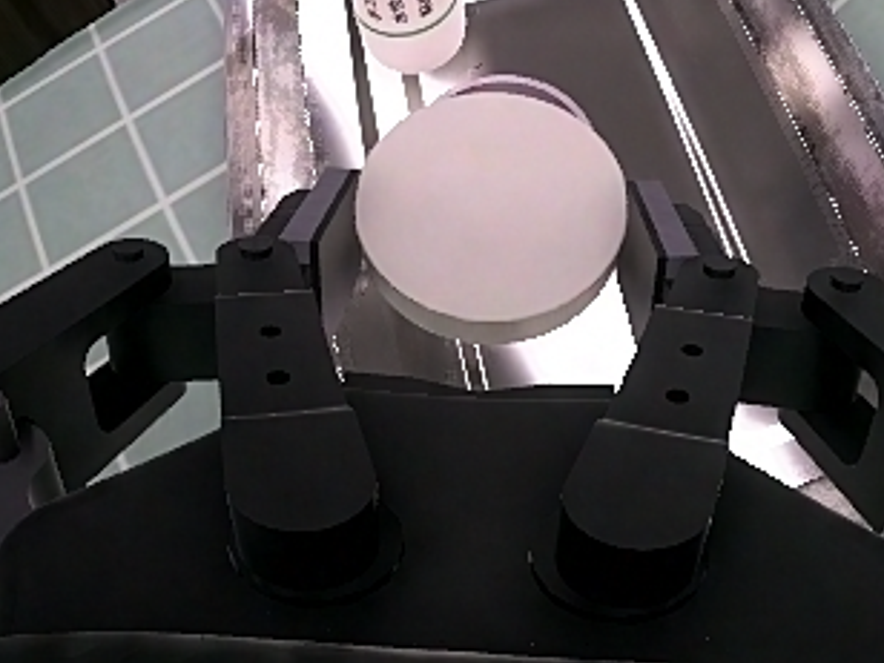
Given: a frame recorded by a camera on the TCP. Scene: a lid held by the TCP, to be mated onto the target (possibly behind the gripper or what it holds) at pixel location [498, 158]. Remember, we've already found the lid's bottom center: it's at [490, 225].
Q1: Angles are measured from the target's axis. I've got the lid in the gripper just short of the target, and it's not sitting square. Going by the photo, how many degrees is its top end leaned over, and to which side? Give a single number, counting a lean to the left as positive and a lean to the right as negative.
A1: -7°
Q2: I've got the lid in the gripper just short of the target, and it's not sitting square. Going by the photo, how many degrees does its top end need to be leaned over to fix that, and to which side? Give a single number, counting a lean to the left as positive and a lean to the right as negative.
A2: 7°
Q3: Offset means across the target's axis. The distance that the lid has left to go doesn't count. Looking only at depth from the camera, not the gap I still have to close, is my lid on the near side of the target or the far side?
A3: It's on the near side.
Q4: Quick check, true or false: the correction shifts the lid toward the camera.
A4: False
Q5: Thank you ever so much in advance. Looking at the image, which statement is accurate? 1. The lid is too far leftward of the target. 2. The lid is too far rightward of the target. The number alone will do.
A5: 1
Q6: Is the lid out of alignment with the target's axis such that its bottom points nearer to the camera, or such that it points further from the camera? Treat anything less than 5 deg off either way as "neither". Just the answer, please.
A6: nearer
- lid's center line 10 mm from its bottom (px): [491, 199]
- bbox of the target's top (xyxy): [400, 75, 598, 251]
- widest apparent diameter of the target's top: 200 px
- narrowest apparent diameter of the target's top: 174 px
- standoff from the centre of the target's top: 9.4 mm
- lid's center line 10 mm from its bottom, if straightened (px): [486, 205]
